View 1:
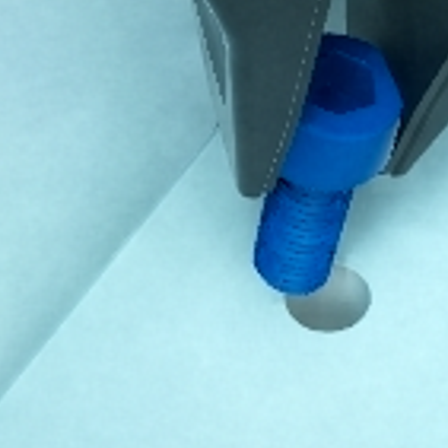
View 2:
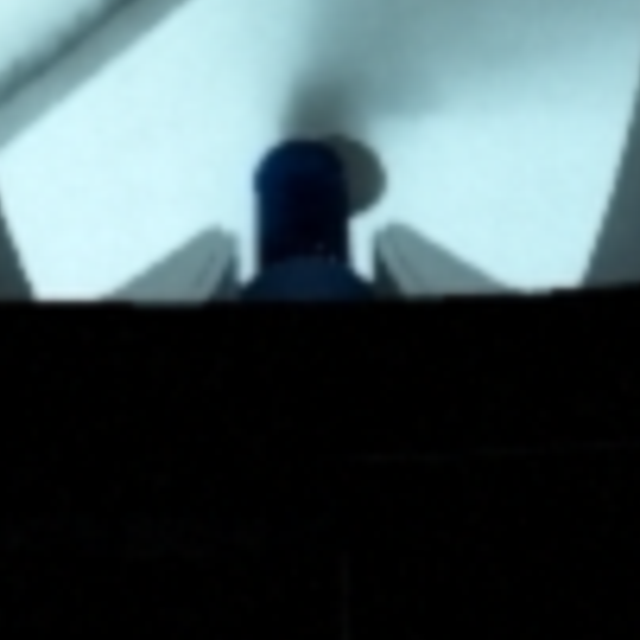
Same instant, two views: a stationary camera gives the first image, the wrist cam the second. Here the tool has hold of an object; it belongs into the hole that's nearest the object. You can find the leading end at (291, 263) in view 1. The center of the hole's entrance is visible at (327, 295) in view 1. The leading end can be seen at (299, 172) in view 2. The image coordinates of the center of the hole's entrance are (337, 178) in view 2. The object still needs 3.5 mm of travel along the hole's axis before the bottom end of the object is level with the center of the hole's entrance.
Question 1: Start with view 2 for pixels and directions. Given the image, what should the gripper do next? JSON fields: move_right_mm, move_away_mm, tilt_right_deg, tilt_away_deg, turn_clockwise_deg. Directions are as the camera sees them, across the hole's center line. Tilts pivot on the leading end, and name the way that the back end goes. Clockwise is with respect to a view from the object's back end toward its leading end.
{"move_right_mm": 3.5, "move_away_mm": 2.2, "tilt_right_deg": -8, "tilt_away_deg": -3, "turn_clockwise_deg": 0}
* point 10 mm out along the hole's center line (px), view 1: (328, 238)
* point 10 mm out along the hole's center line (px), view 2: (327, 237)
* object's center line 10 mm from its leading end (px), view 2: (302, 238)
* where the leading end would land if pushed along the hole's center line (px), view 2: (303, 152)
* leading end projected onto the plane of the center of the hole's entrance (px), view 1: (291, 283)
